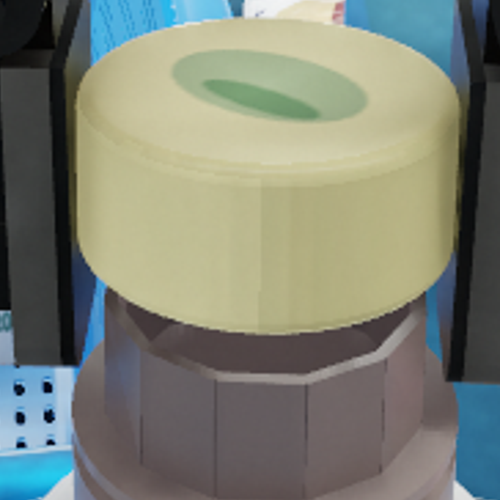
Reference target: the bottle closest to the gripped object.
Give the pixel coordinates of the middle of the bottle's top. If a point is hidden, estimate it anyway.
(265, 281)
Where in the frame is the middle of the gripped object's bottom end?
(265, 239)
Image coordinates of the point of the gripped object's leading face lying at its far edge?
(266, 156)
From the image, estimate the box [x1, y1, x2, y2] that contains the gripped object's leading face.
[79, 156, 453, 340]
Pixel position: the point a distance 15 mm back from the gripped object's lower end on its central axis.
(267, 110)
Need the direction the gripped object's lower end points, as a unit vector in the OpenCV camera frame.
[-0.01, 0.97, 0.26]
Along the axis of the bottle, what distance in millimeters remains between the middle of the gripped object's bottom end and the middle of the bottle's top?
2.5 mm
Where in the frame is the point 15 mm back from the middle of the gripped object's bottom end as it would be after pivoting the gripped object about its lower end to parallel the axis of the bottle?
(267, 116)
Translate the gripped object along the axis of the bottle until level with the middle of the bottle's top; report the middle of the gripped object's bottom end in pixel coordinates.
(264, 259)
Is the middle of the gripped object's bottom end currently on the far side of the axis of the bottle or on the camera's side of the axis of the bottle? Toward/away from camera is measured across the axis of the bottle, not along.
far side
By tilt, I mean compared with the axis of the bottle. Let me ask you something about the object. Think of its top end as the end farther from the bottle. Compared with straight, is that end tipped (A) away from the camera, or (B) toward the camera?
A
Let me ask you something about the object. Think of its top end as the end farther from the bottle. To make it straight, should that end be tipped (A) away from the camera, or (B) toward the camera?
B
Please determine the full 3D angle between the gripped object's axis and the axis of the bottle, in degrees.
5 degrees
